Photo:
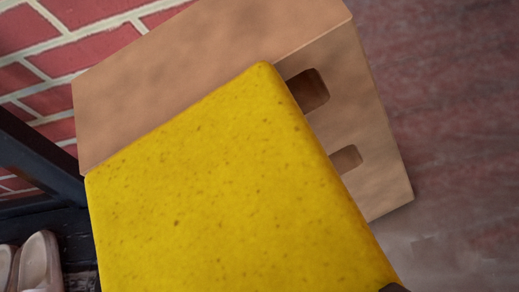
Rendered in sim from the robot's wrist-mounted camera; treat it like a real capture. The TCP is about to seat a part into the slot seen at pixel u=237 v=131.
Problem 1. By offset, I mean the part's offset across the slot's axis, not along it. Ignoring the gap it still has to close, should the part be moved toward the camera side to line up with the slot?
No
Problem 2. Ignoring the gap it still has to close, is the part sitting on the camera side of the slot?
Yes
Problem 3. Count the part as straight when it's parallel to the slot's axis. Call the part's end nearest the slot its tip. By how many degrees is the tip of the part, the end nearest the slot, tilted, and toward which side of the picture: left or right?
3° to the left
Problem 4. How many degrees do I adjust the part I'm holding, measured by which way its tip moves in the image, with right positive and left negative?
3°
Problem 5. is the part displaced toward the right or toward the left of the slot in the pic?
toward the left
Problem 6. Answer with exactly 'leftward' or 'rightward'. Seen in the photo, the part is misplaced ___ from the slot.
leftward
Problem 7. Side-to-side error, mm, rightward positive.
-16.9 mm
